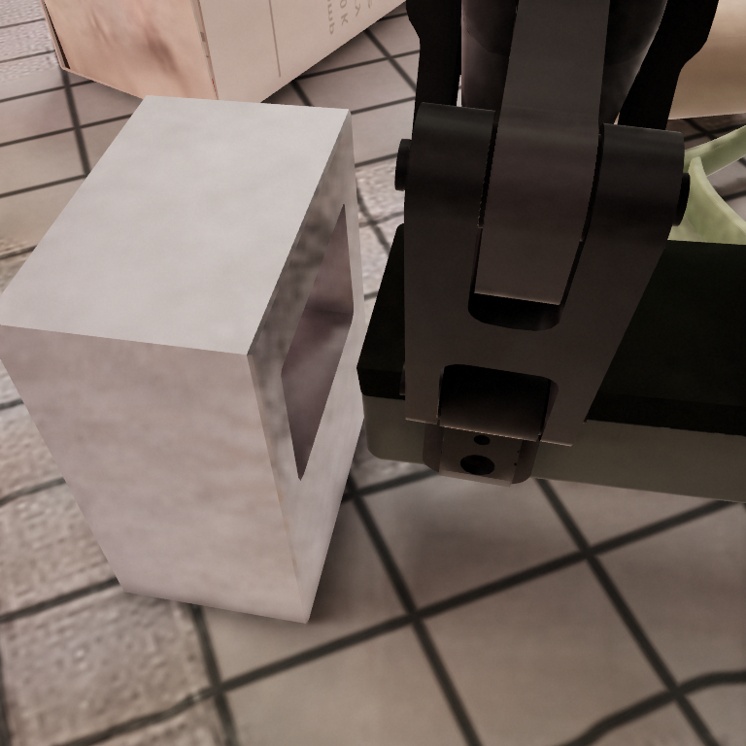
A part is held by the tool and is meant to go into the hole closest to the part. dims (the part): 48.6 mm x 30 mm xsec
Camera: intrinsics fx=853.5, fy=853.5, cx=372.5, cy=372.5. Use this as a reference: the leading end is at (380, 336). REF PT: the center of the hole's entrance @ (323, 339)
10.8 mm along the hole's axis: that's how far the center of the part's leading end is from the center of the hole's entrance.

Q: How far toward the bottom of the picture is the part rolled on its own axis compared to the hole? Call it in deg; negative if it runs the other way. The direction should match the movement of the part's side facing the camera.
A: 1.0
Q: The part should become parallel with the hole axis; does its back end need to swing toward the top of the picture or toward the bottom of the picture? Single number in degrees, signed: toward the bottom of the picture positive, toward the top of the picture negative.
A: 1.2
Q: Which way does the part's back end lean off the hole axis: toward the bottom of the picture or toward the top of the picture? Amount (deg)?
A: 1.2° up
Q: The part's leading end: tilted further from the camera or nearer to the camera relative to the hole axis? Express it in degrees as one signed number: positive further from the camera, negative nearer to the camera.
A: 1.4
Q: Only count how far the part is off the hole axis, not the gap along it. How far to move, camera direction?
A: 10 mm toward the camera.
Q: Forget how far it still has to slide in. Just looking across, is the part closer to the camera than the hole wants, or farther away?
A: farther away
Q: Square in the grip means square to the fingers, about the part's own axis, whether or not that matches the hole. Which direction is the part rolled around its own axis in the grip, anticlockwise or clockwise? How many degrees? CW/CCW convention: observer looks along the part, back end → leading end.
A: 0.4° clockwise
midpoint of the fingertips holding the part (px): (491, 354)
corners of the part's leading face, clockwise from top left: (395, 220), (402, 311), (364, 457), (351, 369)
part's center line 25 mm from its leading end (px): (490, 347)
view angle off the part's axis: 79.2°
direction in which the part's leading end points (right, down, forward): [-0.98, -0.10, 0.19]
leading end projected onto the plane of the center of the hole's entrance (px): (334, 331)
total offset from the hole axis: 10 mm
